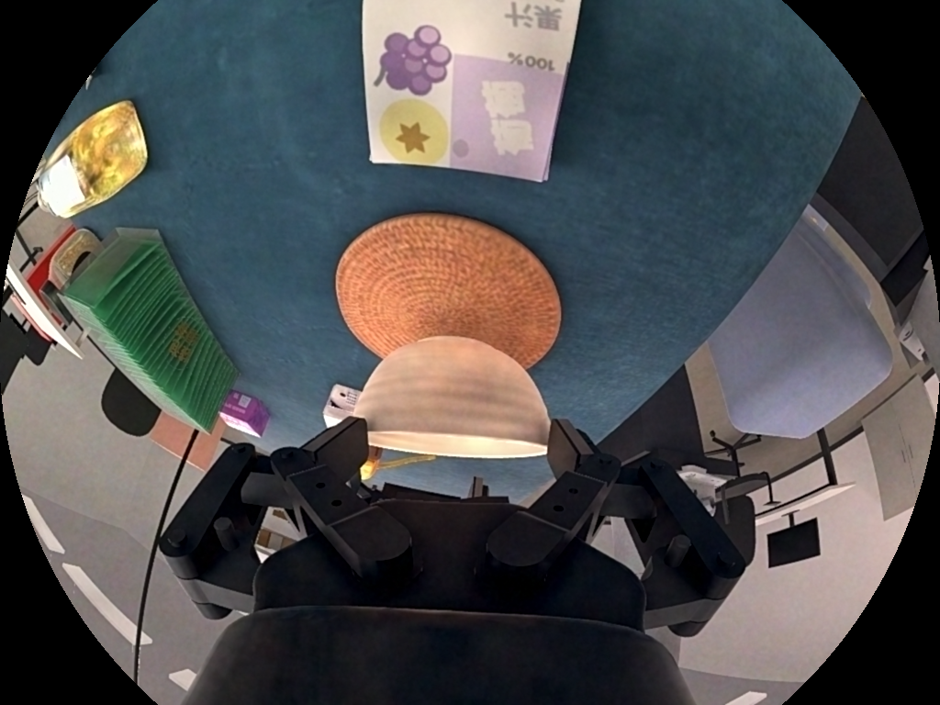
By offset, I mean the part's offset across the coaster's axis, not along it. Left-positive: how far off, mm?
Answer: -12.6 mm
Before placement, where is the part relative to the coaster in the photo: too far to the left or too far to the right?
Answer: It's too far to the right.
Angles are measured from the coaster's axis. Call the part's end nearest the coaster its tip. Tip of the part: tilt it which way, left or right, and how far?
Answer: 7° to the right
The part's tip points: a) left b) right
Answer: a
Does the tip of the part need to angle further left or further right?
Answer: Further right
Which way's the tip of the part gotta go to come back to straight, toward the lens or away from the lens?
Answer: Away
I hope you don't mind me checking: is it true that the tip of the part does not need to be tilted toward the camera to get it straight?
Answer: Yes
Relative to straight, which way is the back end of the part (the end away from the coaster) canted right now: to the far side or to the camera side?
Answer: Far side
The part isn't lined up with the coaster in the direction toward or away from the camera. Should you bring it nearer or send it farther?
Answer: Farther
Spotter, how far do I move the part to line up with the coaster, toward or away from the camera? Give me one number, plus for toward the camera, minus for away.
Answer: -3.8 mm
